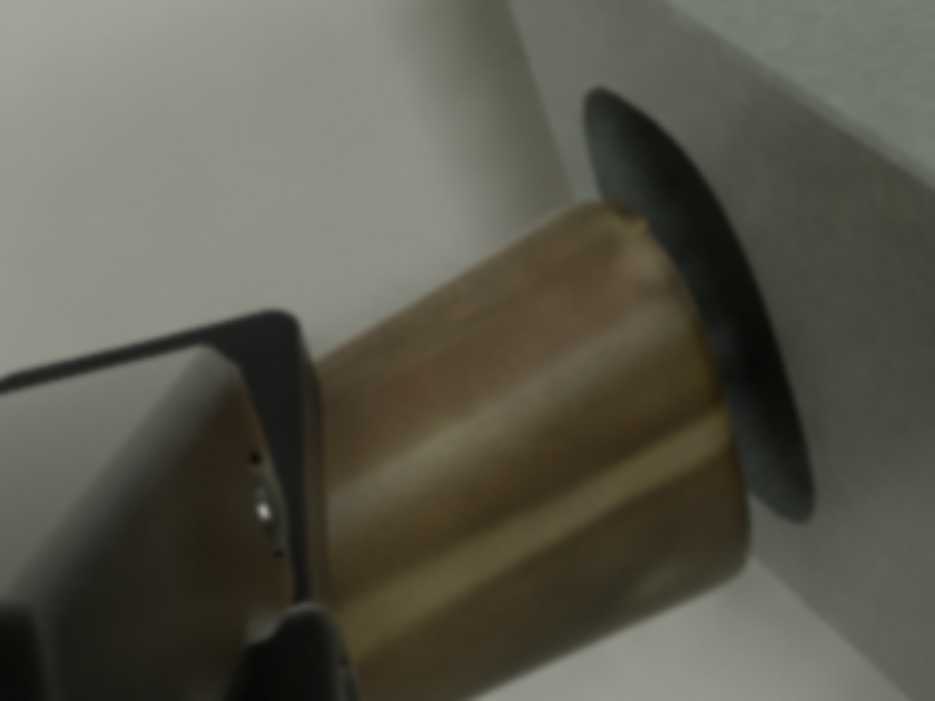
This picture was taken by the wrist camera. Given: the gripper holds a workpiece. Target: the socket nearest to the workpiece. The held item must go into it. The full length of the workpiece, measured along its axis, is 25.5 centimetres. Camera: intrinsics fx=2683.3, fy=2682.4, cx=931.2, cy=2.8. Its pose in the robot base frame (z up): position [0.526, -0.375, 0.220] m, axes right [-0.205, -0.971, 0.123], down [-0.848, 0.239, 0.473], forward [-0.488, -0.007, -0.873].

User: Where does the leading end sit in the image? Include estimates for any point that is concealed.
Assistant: [677, 384]
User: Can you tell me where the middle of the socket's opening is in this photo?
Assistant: [698, 310]
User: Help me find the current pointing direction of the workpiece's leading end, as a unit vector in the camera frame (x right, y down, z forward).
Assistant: [0.80, -0.37, 0.46]
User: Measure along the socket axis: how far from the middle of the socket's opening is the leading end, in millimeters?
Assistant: 4 mm
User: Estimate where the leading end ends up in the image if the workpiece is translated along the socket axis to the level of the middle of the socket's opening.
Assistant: [723, 357]
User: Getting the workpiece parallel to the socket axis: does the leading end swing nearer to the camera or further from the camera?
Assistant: nearer
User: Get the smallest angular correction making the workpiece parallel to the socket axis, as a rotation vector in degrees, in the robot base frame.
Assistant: [-1, -2, 4]
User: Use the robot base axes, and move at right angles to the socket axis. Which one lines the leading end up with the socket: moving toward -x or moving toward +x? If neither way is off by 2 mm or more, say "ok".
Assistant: +x
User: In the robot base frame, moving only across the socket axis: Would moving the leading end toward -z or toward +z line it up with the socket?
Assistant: -z
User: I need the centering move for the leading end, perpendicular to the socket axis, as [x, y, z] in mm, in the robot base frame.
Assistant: [3.4, 1.1, -2.0]
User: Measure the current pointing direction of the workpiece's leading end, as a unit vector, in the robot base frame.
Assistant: [-0.07, -0.87, -0.48]
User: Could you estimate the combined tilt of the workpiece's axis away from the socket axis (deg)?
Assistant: 4°
